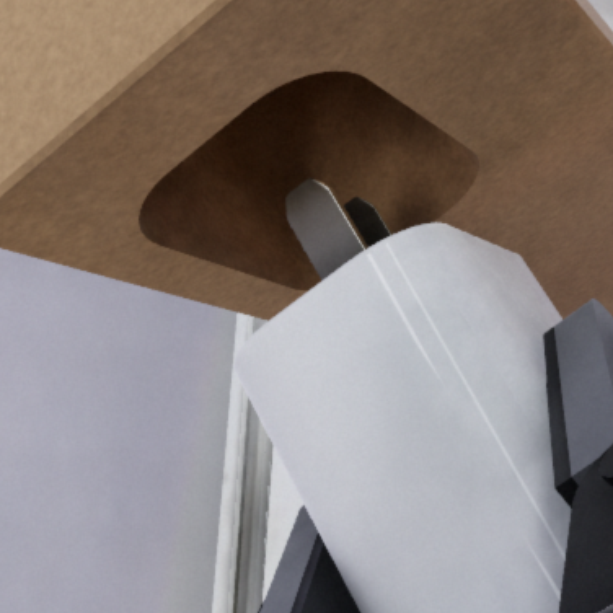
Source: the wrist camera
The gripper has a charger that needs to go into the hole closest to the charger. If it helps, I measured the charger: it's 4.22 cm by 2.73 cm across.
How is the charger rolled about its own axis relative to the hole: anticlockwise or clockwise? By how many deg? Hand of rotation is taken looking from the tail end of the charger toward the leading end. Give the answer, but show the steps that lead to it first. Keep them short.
Across its leading end, its midline runs from (307, 209) to (341, 183)
Matched to the hole, that would run from (307, 209) to (341, 182)
So it's rolled about 2° clockwise
So: clockwise, 2 deg
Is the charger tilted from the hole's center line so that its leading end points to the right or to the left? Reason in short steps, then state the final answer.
Leading end at (324, 196)
50 mm back along its center line: (553, 579)
If it were straight, that would be at (529, 588)
The difference has a component of 25.8 px to the right
At about 10.01 px/mm, that's 25.8 / 10.01 = 2.6 mm
Its tail end leans asin(2.6 / 50) = 3° that way, so its leading end points to the left
So: left
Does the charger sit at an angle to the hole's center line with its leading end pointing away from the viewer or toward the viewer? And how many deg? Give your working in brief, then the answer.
If it were straight, the charger would be seen about 60° from end-on
It's seen about 67° from end-on
Its tail end leans 67 - 60 = 7° away from the viewer, so its leading end points toward the viewer
So: toward, 7 deg
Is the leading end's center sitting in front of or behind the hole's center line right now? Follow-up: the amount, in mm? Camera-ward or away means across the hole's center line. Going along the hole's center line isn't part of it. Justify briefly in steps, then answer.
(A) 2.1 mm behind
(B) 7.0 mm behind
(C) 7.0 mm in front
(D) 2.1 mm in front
Leading end at (324, 196), hole at (326, 195)
Gap along the axis ≈ 1.2 mm
Pushed straight in, it lands at (320, 188)
Its miss has a component of 8.8 px toward the viewer
Scale that way ≈ 4.16 px/mm
Offset = 8.8 / 4.16 = 2.1 mm
So: D
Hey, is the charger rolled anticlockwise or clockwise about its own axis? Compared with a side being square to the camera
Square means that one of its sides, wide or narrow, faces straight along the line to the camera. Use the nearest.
anticlockwise
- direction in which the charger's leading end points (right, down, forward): [-0.51, -0.78, 0.37]
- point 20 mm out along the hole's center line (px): (396, 330)
